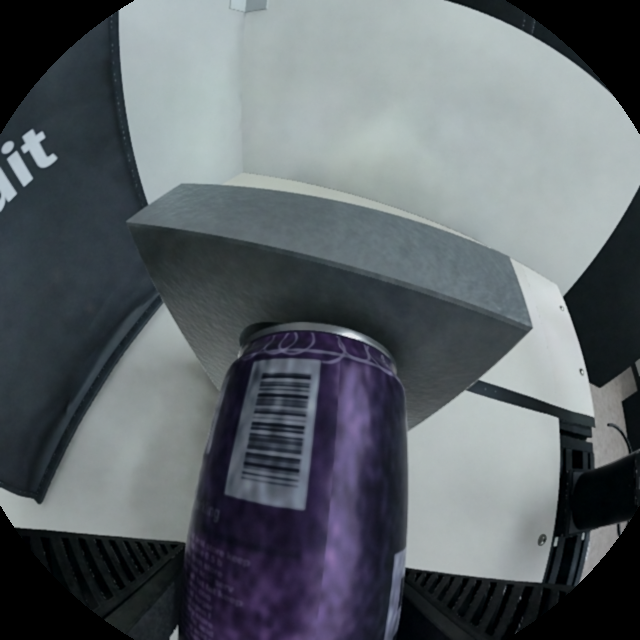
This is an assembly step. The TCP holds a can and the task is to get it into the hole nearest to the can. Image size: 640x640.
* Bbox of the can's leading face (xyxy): [240, 318, 395, 399]
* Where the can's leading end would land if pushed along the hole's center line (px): (323, 352)
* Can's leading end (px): (316, 369)
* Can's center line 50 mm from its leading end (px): (299, 524)
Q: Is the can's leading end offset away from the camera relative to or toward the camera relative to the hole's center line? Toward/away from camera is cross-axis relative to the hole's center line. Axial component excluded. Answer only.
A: Toward
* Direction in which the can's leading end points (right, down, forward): [0.09, -0.76, 0.64]
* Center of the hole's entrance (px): (303, 370)
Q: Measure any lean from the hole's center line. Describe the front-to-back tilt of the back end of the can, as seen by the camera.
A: Leaning toward the camera
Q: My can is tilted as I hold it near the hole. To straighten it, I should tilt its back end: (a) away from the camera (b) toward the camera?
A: a
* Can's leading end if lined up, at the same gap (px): (296, 384)
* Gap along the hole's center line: 7.3 mm
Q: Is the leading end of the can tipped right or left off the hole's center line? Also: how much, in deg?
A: Left, 13°
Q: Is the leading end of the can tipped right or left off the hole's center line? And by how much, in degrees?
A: Left, 13°
